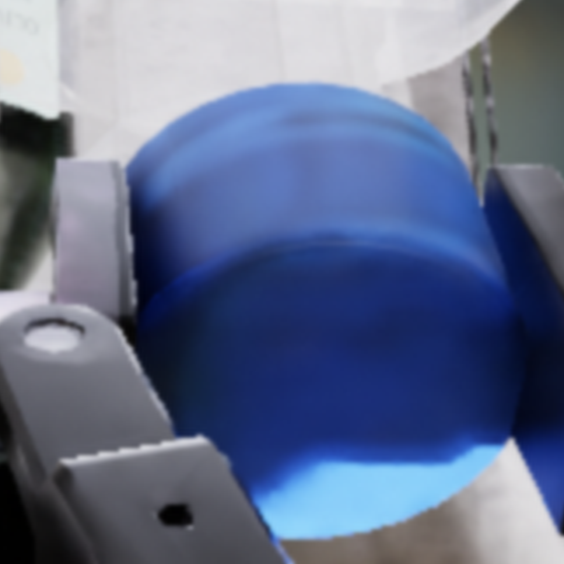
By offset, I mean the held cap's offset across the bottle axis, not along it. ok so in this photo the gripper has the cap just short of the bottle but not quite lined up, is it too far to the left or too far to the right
too far to the right

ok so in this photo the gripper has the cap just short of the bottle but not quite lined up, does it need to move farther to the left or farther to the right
farther to the left

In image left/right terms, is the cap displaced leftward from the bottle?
No

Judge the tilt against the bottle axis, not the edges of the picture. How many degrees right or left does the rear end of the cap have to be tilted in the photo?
2° left.

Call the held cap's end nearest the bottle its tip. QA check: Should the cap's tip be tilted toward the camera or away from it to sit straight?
The tip should be tilted 19° toward the camera.

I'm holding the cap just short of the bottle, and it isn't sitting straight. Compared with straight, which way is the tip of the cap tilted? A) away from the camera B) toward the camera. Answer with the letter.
A

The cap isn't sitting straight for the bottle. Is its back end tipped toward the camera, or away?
Toward
